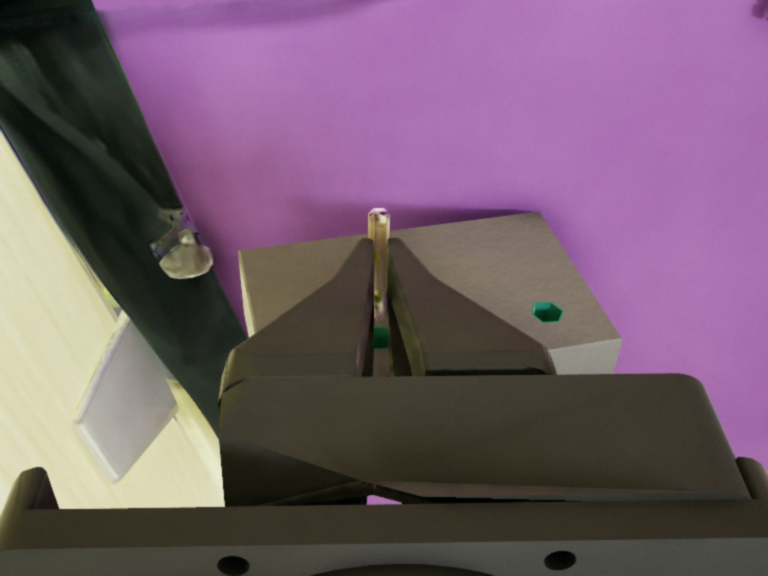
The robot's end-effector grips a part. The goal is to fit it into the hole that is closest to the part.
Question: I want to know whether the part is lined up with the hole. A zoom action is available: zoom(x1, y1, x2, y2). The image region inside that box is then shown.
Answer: zoom(290, 180, 520, 410)
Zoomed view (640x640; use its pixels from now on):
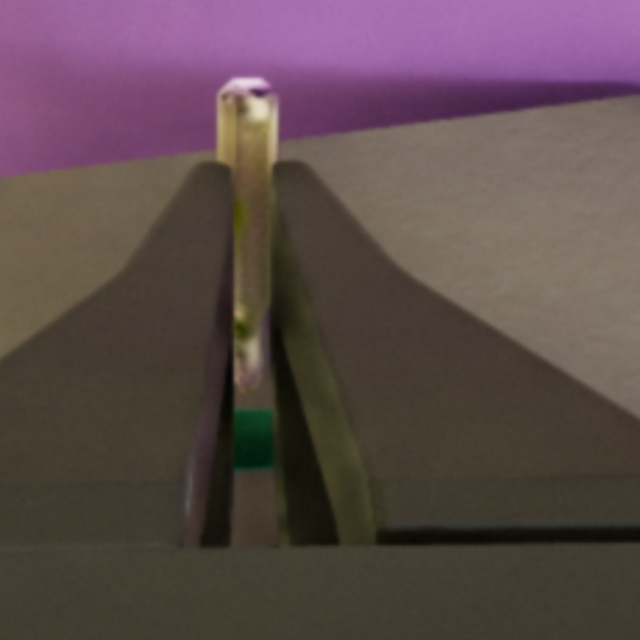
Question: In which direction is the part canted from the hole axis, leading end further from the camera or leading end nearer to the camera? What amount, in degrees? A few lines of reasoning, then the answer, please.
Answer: Leading end at (247, 389)
20 mm back along its center line: (248, 189)
If it were straight, that would be at (253, 208)
The difference has a component of 19.8 px further from the camera
At about 7.62 px/mm, that's 19.8 / 7.62 = 2.6 mm
Its rear end leans asin(2.6 / 20) = 7° that way, so its leading end points nearer to the camera
=> 7° nearer
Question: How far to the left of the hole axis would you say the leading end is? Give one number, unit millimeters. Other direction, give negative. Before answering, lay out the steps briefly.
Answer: Leading end at (247, 389), hole at (252, 439)
Gap along the axis ≈ 7.8 mm
Pushed straight in, it lands at (245, 455)
Its miss has a component of 6.4 px to the left
Scale that way ≈ 11.29 px/mm
Offset = 6.4 / 11.29 = 0.6 mm
=> 0.6
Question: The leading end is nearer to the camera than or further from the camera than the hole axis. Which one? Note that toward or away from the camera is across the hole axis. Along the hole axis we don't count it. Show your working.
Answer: Leading end at (247, 389), hole at (252, 439)
Gap along the axis ≈ 7.8 mm
Pushed straight in, it lands at (245, 455)
Its miss has a component of 16.2 px nearer to the camera
Scale that way ≈ 7.85 px/mm
Offset = 16.2 / 7.85 = 2.1 mm
=> Nearer
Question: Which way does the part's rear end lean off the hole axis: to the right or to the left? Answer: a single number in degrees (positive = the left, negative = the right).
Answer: 1
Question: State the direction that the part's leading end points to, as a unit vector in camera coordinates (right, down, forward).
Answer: [-0.01, 0.84, 0.55]
